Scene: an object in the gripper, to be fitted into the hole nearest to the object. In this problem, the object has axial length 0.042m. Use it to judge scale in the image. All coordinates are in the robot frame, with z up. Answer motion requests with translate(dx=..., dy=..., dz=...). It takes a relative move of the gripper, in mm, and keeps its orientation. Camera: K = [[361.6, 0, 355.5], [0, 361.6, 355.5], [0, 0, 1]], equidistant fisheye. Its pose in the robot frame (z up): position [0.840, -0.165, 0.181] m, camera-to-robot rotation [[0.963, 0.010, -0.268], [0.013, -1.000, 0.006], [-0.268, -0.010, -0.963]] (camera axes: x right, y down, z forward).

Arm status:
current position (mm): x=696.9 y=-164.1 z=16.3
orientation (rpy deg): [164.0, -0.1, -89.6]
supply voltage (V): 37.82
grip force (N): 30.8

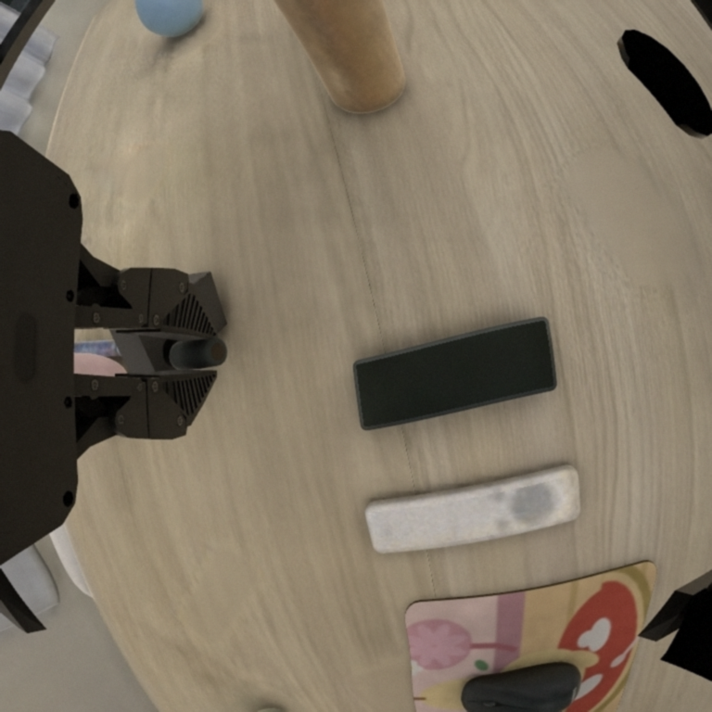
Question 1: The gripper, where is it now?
x=696.9 y=-164.1 z=16.3
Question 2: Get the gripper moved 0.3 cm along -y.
translate(dx=0.0, dy=-3.0, dz=0.0)
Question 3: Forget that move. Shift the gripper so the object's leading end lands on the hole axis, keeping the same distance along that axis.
translate(dx=0.0, dy=2.7, dz=-0.6)
